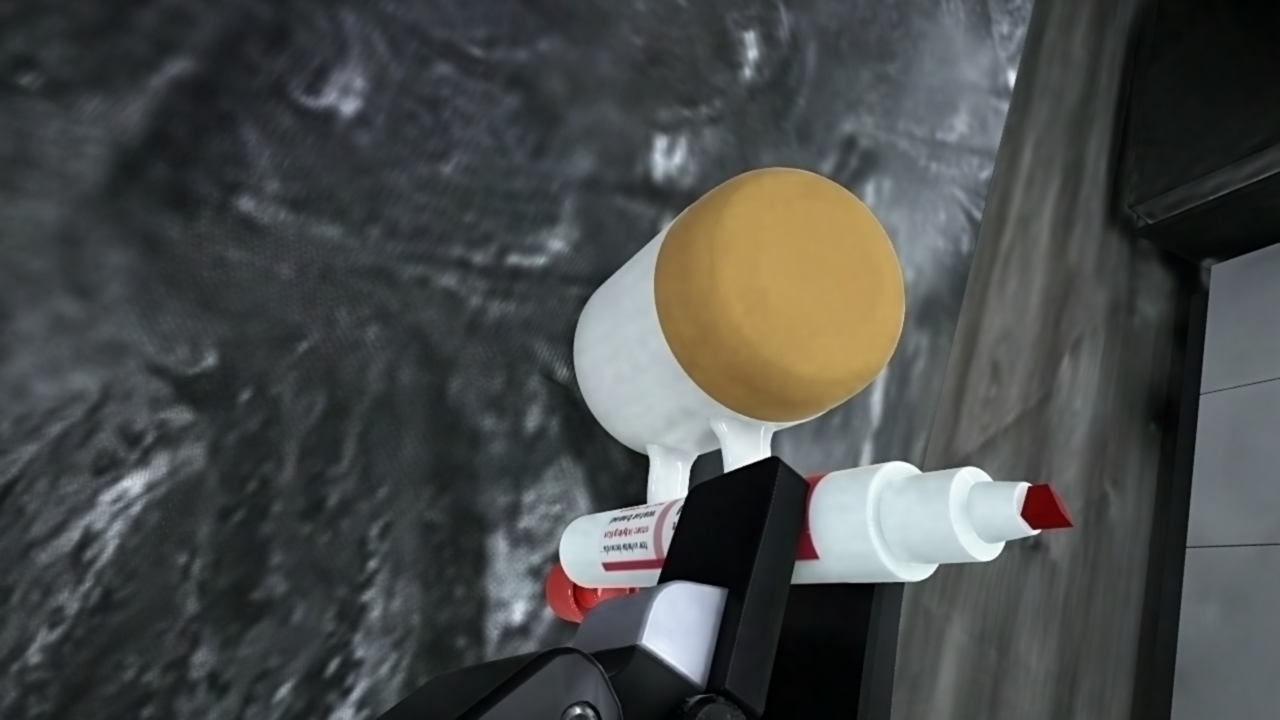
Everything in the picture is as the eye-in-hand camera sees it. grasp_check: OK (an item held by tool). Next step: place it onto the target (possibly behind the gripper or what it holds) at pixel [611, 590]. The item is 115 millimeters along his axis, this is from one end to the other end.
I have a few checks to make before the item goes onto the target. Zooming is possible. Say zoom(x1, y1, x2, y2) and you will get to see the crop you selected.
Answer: zoom(480, 460, 670, 650)
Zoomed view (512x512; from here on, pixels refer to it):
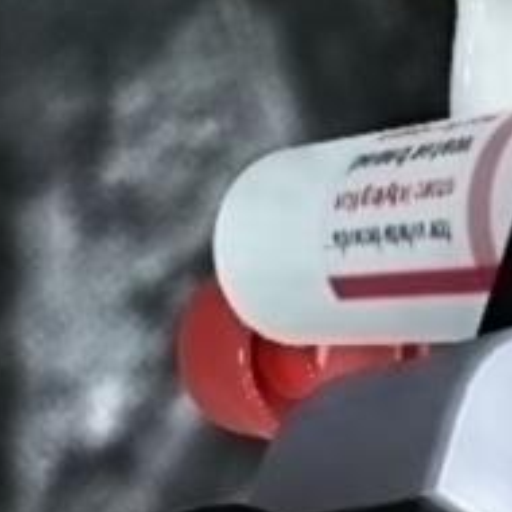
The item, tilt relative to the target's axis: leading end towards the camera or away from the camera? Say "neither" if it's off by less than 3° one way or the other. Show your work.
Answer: If it were straight, the item would be seen about 20° from end-on
It's seen about 29° from end-on
Its back end leans 29 - 20 = 9° away from the camera, so its leading end points towards the camera
Answer: Towards
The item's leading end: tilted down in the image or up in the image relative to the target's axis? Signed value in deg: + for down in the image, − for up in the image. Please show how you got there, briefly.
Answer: Leading end at [295, 246]
20 mm back along its center line: [416, 234]
If it were straight, that would be at [378, 240]
The difference has a component of 6.4 px up in the image
At about 12.78 px/mm, that's 6.4 / 12.78 = 0.5 mm
Its back end leans asin(0.5 / 20) = 1° that way, so its leading end points down in the image
Answer: 1
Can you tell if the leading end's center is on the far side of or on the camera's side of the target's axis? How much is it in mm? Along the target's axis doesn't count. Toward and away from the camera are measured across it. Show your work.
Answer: Leading end at [295, 246], target at [354, 351]
Gap along the axis ≈ 2.0 mm
Pushed straight on, it lands at [288, 246]
Its miss has a component of 67.1 px towards the camera
Scale that way ≈ 10.49 px/mm
Offset = 67.1 / 10.49 = 6.4 mm
Answer: 6.4 mm to the camera's side
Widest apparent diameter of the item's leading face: 196 px
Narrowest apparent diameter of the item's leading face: 166 px
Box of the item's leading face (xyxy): [210, 149, 376, 345]
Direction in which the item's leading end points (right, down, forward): [-0.54, 0.25, 0.80]
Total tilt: 10°
